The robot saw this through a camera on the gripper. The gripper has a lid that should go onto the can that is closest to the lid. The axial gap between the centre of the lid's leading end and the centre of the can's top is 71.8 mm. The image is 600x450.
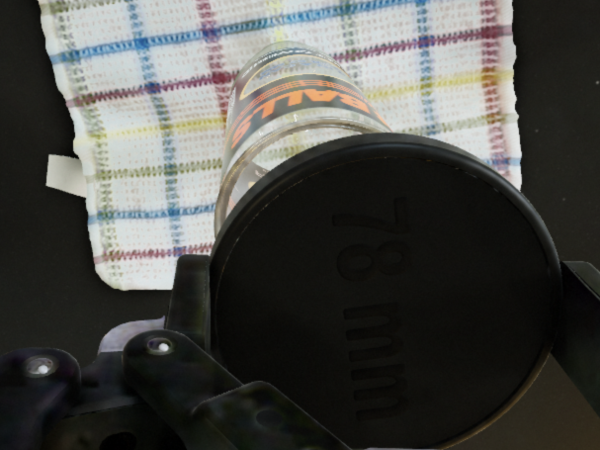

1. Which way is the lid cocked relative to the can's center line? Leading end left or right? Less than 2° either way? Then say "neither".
neither

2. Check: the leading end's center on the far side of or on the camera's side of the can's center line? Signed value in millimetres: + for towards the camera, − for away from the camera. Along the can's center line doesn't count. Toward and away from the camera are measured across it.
10.9

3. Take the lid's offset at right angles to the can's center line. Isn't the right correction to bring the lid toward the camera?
No
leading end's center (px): [374, 297]
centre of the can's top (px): [325, 227]
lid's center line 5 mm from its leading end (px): [378, 307]
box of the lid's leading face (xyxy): [205, 133, 547, 437]
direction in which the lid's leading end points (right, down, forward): [0.02, -0.32, 0.95]
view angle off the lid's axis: 30°
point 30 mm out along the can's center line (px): [336, 266]
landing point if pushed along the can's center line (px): [335, 192]
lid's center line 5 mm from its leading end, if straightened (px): [378, 307]
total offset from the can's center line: 12.7 mm
